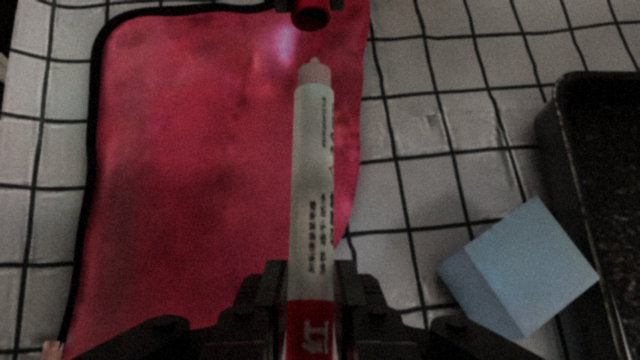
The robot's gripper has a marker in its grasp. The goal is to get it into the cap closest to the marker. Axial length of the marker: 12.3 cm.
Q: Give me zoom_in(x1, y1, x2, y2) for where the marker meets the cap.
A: zoom_in(180, 0, 420, 240)
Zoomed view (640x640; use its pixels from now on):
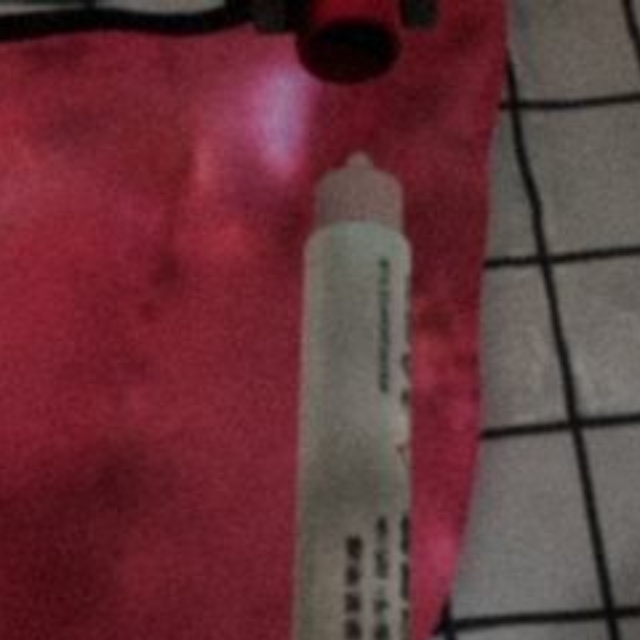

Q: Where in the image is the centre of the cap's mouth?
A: (350, 52)

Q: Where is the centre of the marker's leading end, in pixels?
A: (359, 155)

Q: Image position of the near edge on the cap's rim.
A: (347, 21)

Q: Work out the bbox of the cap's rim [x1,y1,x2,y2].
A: [305, 21, 395, 82]

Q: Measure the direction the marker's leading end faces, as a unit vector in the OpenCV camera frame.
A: [0.01, -0.95, 0.32]

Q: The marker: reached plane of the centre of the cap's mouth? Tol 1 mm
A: No

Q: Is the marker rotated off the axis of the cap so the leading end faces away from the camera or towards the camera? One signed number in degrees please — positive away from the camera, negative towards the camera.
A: -1.1
